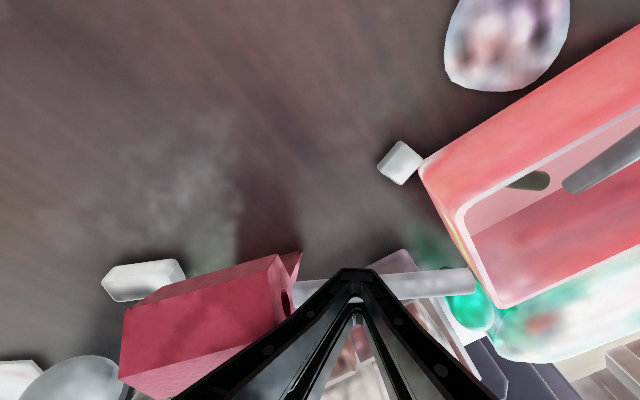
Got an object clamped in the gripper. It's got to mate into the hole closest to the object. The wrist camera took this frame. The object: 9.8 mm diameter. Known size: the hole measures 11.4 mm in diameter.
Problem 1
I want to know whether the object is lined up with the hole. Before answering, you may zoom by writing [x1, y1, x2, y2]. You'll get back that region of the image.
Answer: [240, 250, 340, 350]
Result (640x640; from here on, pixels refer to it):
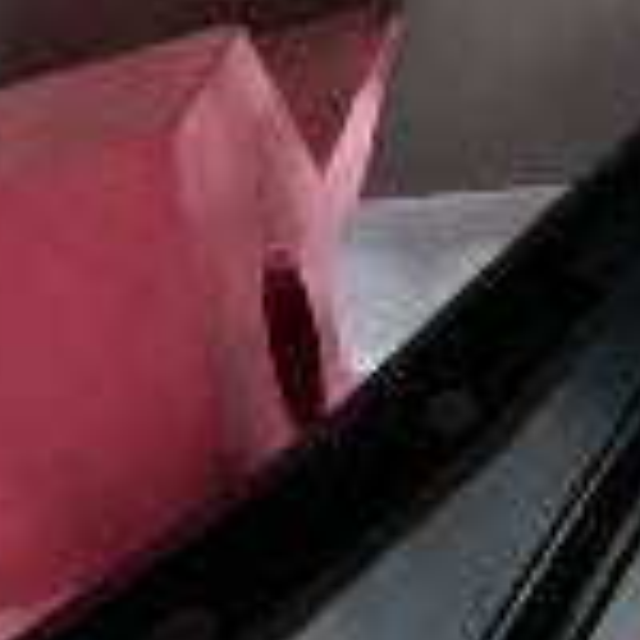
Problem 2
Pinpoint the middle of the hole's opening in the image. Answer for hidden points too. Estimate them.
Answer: (294, 341)
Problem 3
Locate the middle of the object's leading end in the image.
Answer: (343, 286)
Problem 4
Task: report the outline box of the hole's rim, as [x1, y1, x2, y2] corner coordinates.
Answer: [262, 244, 324, 441]
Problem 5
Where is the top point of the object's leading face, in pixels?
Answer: (340, 204)
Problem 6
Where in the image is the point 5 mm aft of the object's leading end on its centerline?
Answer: (421, 280)
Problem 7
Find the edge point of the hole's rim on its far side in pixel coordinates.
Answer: (317, 333)
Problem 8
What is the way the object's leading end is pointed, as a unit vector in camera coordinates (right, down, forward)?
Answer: [-1.00, 0.09, 0.03]
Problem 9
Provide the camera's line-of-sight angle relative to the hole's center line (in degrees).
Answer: 75 degrees
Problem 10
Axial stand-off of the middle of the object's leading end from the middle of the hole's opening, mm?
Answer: 2.8 mm
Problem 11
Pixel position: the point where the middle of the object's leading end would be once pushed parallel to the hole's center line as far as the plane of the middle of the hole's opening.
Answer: (301, 298)
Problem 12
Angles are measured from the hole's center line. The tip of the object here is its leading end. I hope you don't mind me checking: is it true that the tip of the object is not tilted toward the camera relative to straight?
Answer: No
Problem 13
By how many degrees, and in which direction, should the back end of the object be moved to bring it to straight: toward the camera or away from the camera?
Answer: 4°, toward the camera
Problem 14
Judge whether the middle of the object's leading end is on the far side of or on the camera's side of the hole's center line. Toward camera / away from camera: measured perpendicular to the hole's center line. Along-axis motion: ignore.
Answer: Far side
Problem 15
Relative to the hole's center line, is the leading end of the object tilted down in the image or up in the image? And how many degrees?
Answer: Up, 10 degrees
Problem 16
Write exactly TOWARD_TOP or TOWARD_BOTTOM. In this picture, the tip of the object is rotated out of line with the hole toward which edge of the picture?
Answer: TOWARD_TOP
